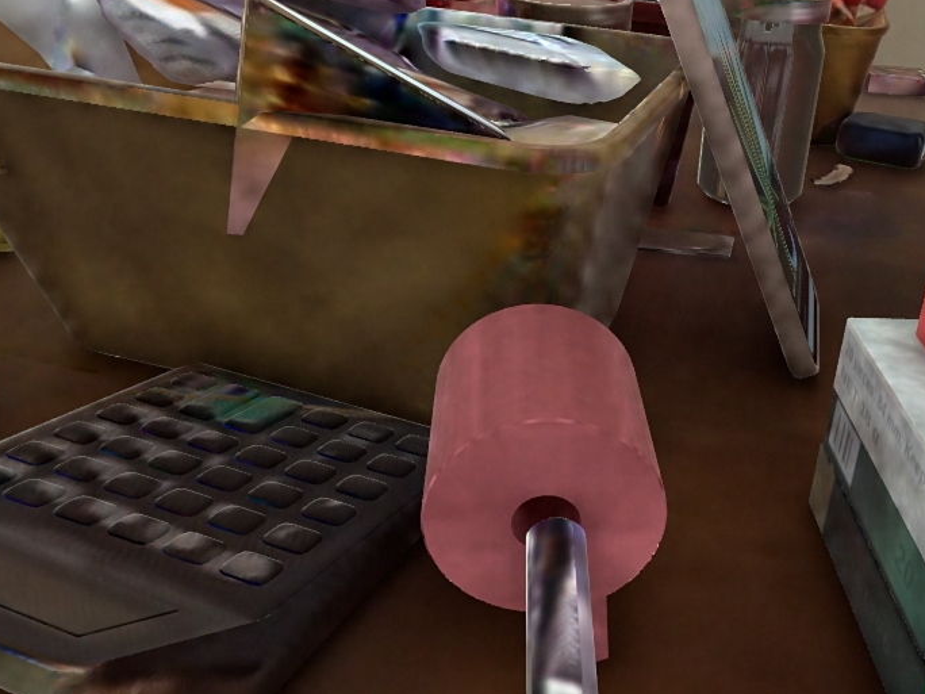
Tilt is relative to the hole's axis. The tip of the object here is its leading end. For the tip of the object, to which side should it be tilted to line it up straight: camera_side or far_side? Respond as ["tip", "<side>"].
["tip", "far_side"]
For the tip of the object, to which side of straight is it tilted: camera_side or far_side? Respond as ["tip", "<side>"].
["tip", "camera_side"]
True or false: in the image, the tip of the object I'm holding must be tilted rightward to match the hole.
False
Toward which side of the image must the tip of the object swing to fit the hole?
Left
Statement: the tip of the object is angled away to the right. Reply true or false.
true
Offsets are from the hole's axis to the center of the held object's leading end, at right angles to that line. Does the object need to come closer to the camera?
No.
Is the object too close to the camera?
Yes.
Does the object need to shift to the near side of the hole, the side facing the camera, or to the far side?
far
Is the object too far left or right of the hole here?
right
